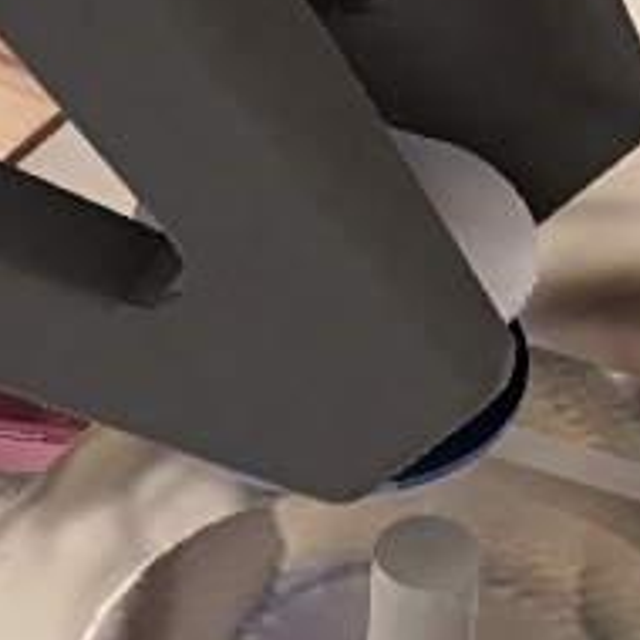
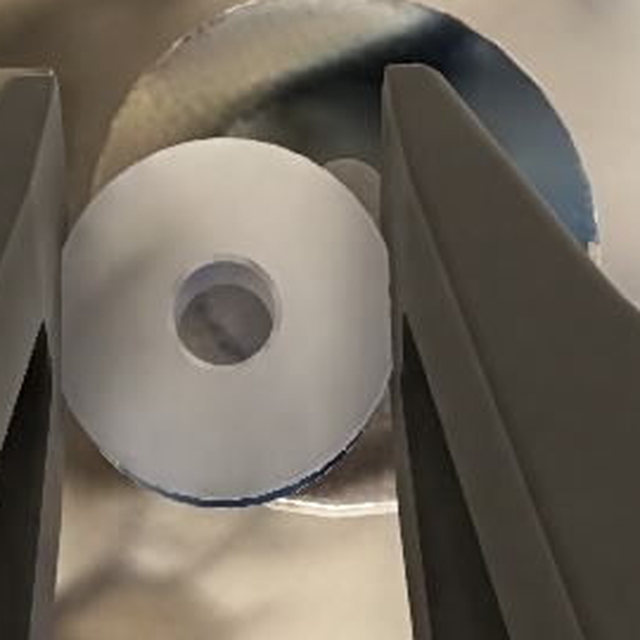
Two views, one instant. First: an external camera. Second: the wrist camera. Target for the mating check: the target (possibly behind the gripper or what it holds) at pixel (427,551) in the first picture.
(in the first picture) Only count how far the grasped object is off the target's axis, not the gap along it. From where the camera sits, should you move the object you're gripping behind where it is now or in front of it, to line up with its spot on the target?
In front
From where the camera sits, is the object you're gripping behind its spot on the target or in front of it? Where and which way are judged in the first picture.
Behind
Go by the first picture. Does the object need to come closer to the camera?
Yes.
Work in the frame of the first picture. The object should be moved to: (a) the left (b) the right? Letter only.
b
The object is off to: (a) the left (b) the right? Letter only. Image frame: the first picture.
a
